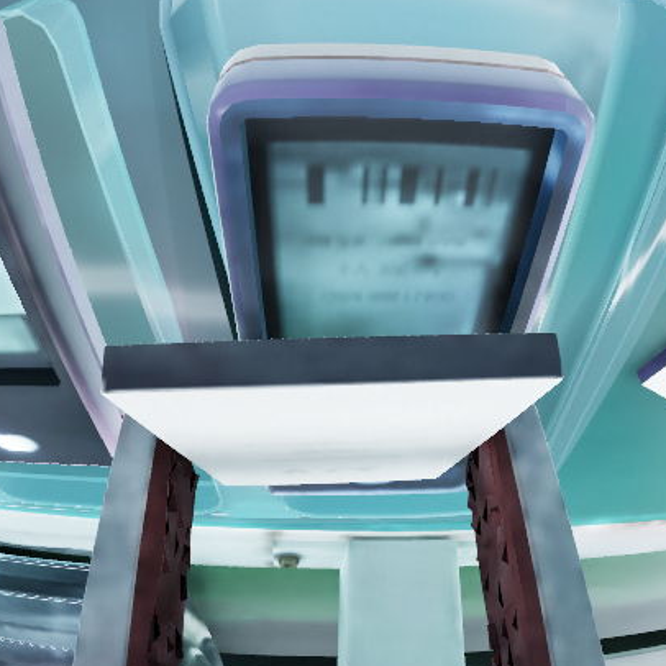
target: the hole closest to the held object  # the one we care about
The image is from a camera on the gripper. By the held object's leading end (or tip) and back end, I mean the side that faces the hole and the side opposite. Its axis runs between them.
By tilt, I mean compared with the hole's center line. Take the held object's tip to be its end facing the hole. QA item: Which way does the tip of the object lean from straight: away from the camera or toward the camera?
The tip leans 21° toward the camera.

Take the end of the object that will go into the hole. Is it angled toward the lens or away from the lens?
Toward the lens

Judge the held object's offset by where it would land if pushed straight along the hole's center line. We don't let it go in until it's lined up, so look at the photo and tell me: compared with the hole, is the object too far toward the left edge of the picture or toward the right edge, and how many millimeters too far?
Toward the left edge, 10.2 mm

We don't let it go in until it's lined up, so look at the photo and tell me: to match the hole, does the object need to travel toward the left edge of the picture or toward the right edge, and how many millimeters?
Toward the right edge, 10.2 mm

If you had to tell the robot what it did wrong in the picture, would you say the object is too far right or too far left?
I'd say it's too far left.
